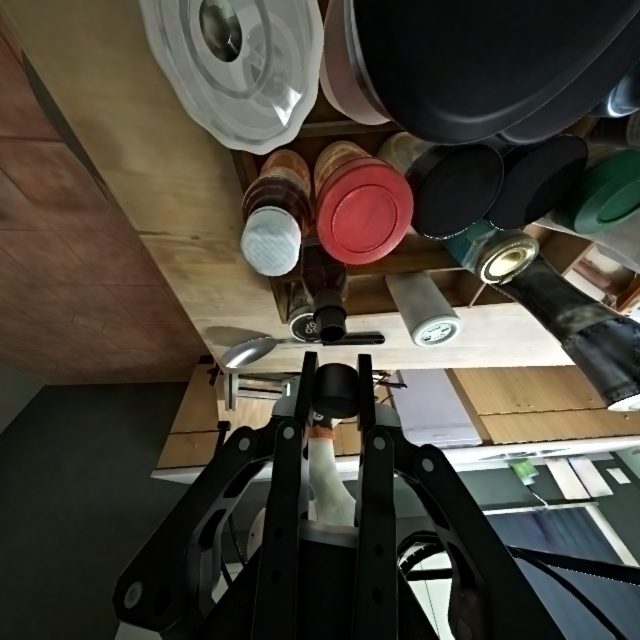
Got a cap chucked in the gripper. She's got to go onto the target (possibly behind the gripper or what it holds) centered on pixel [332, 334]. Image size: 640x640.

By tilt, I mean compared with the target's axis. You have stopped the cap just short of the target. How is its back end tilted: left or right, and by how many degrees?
Left, 9°
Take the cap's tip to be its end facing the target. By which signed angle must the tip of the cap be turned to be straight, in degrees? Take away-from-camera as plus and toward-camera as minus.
-5°
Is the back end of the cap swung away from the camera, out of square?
No
